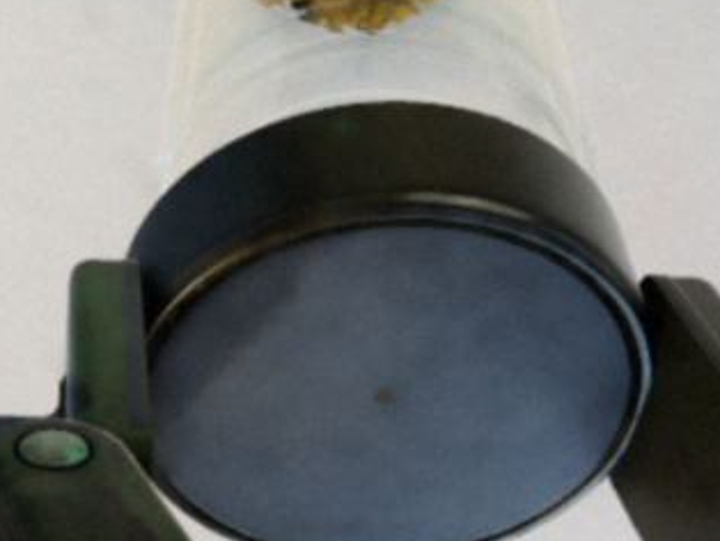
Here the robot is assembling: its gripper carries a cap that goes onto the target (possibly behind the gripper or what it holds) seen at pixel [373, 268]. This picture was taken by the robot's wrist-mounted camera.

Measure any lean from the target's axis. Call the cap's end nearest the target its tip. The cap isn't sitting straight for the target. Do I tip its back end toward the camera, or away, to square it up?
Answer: Toward
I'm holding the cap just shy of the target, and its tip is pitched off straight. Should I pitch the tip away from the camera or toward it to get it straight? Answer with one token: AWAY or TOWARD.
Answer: AWAY
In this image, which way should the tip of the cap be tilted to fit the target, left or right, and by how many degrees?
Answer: Right, 5 degrees
